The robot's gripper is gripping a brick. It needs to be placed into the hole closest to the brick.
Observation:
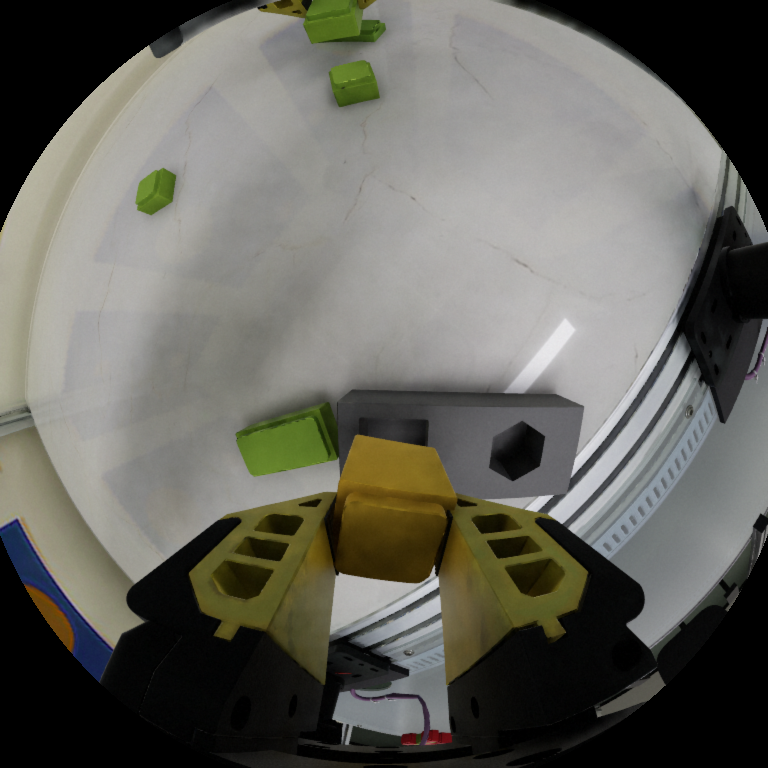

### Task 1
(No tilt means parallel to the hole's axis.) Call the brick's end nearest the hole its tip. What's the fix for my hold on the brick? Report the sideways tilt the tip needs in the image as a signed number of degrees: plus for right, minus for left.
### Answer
5°
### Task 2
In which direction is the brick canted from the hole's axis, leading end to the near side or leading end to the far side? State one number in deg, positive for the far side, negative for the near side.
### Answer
2
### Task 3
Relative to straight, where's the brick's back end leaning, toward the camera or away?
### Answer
It's leaning toward the camera.
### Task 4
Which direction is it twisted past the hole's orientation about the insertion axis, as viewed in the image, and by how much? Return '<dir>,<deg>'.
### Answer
clockwise,10
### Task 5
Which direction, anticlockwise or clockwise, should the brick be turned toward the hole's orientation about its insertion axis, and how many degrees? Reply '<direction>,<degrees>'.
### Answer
anticlockwise,10
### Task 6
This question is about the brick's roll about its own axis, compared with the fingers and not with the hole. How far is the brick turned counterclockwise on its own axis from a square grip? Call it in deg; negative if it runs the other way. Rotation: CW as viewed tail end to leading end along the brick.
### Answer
-10
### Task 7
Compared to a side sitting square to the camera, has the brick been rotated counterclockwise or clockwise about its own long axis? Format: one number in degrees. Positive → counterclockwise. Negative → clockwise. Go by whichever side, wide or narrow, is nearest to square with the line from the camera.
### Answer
-11
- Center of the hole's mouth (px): (392, 451)
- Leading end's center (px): (388, 477)
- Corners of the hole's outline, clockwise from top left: (358, 417), (428, 419), (425, 482), (360, 479)
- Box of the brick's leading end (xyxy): [343, 433, 436, 515]
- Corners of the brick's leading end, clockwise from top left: (355, 433), (436, 447), (418, 515), (343, 503)
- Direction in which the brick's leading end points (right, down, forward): [0.01, -0.13, 0.99]
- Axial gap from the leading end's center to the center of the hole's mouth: 29.2 mm
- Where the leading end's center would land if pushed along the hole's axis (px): (393, 450)
